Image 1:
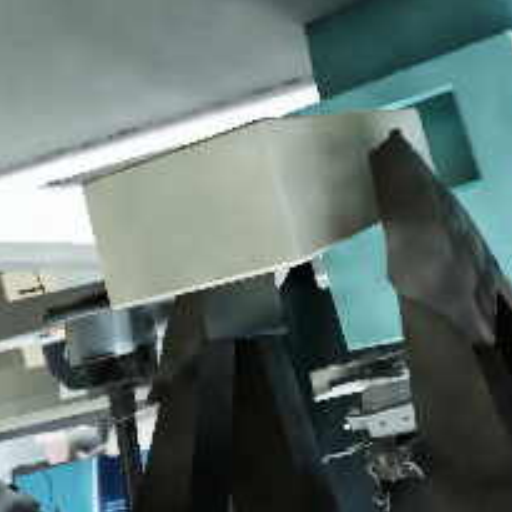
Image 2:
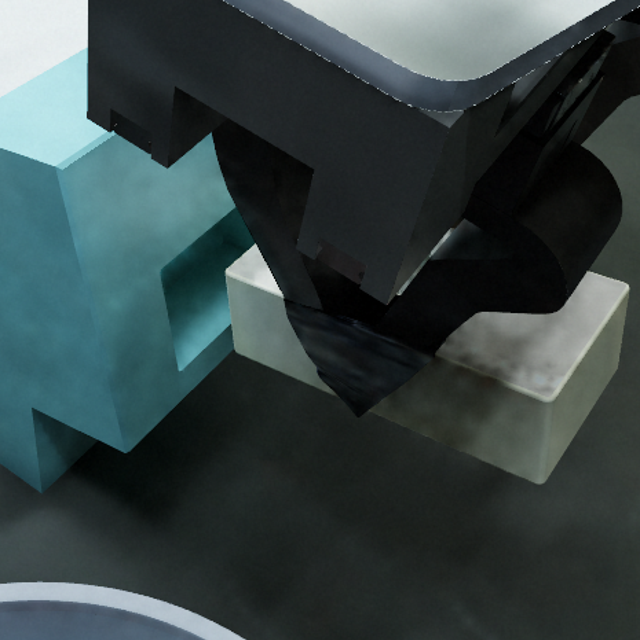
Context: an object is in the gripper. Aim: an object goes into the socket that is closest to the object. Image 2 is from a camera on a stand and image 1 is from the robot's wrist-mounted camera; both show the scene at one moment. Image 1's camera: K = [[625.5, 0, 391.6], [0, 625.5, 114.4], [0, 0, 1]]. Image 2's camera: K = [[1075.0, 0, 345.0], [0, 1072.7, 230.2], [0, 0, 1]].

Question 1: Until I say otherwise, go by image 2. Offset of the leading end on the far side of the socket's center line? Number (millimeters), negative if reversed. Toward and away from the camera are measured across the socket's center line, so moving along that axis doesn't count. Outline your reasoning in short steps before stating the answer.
Image 2: leading end at (277, 266), socket at (231, 267)
Image 1: leading end at (367, 167), socket at (394, 156)
Let g be the gap along the axis, d the offset away from image 2's camera, and s the offset downward in image 2
s ≈ -3.5 mm
In image 2 it looks 8.8 mm out along the axis: 0.85 g + 0.53 d = 8.8
In image 1 it looks 0.5 mm across the axis (down is positive): -0.69 d - 0.72 s = 0.5
Solving: g = 8.5 mm, d = 2.9 mm
Answer: +2.9

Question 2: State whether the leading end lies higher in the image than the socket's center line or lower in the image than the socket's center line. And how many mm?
Higher, 3.5 mm

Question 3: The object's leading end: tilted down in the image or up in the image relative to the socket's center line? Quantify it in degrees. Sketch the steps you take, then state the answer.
Leading end at (277, 266)
50 mm back along its center line: (492, 347)
If it were straight, that would be at (494, 343)
The difference has a component of 4.7 px down in the image
At about 5.3 px/mm, that's 4.7 / 5.3 = 0.9 mm
Its back end leans asin(0.9 / 50) = 1° that way, so its leading end points up in the image
Answer: Up, 1 degree

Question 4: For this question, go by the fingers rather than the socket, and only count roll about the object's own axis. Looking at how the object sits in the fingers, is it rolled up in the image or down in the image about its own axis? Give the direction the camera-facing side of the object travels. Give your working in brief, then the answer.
Across its leading end, its midline runs from (273, 225) to (280, 305)
Square in the fingers, that would run from (270, 228) to (283, 302)
So it's rolled about 6° up in the image
Answer: Up

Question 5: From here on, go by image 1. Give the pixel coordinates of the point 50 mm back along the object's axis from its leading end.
(254, 199)

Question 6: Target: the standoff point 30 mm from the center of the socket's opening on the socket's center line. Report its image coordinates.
(344, 172)

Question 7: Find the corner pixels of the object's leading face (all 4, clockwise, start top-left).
(297, 146), (417, 106), (442, 190), (319, 224)

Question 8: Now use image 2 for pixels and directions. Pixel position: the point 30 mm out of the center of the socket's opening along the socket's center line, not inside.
(352, 311)

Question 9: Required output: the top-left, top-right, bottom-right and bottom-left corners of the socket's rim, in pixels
(159, 270), (282, 168), (291, 265), (179, 372)

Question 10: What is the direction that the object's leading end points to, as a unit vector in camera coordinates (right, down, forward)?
[-0.84, -0.29, 0.46]

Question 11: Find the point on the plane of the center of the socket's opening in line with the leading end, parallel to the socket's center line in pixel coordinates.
(244, 254)

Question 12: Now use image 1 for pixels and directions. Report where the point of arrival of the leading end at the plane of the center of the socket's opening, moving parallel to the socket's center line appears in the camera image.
(380, 163)
